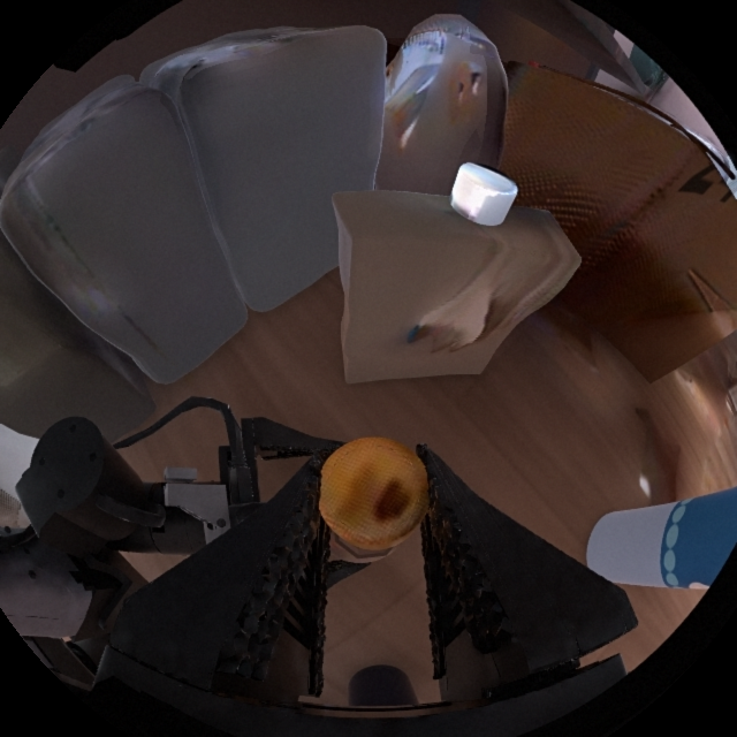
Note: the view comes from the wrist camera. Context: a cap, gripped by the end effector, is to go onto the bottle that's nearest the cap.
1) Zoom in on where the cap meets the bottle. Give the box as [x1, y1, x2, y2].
[300, 380, 480, 560]
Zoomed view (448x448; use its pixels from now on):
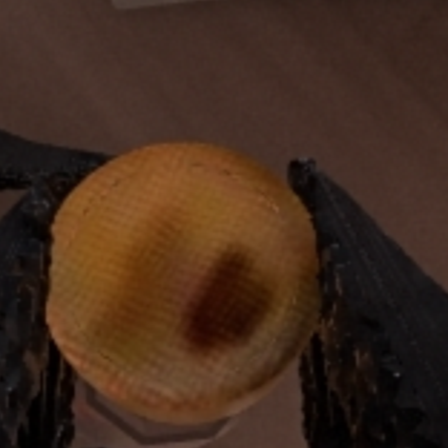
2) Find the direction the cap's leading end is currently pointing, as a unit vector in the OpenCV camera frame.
[0.04, 0.62, 0.79]
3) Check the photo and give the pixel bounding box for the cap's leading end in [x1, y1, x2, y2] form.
[65, 195, 306, 424]
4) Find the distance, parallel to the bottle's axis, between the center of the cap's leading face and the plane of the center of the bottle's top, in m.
Can't tell exactly from nearly end-on: roughly 0.0010 to 0.0130 m. A look from the side would help.
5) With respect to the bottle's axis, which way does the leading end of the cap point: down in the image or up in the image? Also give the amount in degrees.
14° down
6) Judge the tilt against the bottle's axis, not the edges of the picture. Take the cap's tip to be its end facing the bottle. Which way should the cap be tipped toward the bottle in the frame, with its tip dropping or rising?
rising
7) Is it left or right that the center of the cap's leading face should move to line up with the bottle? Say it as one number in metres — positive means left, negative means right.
0.0015
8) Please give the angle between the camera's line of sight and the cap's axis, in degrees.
13
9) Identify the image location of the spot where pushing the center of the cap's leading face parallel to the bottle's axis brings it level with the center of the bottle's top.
(179, 304)
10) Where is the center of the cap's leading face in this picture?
(185, 306)
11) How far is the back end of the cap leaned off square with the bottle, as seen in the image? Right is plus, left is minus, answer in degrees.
-6°
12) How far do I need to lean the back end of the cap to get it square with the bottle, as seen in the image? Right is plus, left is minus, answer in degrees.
6°
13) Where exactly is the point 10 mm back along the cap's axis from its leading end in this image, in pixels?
(183, 288)
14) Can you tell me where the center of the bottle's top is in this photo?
(169, 361)
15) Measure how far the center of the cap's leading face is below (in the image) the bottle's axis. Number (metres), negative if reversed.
-0.0085
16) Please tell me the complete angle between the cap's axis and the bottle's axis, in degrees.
16
